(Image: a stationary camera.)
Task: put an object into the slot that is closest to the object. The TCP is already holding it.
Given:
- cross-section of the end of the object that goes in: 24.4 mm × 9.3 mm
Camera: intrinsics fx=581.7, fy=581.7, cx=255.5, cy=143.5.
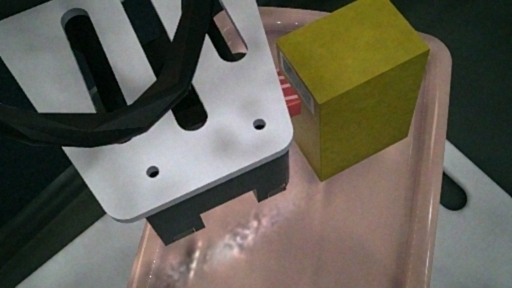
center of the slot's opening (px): (296, 82)
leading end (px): (289, 90)
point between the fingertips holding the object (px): (191, 135)
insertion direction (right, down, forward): [0.88, -0.45, 0.13]
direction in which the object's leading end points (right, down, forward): [0.90, -0.35, 0.24]
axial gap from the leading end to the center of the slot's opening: 5.6 mm
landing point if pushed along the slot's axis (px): (300, 84)
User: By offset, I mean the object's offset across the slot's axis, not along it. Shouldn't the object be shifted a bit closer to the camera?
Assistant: No
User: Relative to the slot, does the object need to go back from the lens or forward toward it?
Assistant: Back from the lens, 4.4 mm.
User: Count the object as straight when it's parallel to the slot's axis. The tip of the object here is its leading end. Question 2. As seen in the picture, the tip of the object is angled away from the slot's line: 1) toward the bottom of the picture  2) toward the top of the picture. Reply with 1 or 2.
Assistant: 1
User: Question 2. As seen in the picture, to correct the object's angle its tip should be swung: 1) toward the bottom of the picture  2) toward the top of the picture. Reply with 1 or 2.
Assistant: 2
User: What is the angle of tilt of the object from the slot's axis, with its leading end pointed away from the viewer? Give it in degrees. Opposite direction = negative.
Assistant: 6
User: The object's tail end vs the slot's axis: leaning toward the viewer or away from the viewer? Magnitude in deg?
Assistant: 6° toward
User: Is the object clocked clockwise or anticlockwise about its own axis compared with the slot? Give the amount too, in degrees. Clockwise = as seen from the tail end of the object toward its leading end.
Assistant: 9° anticlockwise
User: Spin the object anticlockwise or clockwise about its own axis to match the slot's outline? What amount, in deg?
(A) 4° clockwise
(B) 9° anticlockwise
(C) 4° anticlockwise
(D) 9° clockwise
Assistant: D
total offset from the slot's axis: 4.6 mm
